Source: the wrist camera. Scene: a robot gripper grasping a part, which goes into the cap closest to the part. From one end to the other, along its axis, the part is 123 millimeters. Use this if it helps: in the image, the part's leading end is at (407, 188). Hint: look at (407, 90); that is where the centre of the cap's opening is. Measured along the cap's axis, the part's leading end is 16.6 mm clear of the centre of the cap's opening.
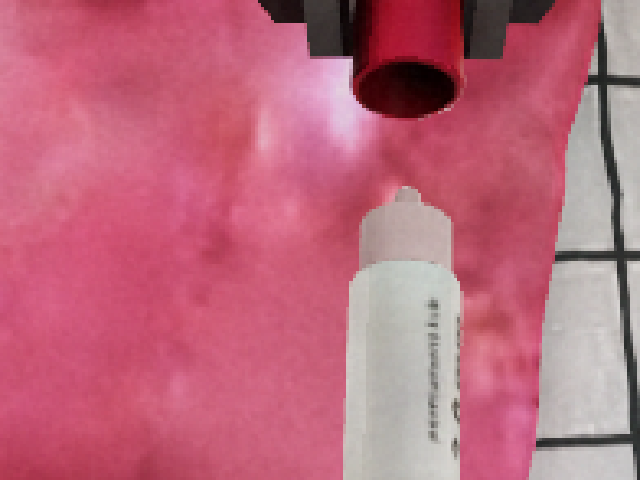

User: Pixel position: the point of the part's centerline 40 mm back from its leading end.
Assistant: (402, 455)

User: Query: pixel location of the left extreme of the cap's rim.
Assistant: (358, 90)

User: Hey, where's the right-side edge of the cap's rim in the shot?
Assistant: (455, 90)

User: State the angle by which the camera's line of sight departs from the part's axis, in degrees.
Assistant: 57°

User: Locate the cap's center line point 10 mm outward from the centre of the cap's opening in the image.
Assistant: (407, 152)

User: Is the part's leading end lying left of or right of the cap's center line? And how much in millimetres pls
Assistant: 0 mm

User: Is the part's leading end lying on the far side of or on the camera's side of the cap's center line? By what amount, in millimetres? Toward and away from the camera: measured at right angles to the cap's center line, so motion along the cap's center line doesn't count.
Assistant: Camera's side, 2 mm

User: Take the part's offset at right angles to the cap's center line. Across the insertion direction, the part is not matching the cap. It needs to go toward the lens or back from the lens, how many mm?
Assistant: Back from the lens, 2 mm.

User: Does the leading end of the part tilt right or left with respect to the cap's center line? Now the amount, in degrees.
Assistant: Right, 1°

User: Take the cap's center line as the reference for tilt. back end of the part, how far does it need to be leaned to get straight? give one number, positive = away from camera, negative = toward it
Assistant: +4°

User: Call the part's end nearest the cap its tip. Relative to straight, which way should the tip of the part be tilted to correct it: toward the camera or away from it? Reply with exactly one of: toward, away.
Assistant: toward

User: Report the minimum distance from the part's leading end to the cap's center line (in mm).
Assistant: 2 mm

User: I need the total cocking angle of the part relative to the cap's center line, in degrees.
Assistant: 5°
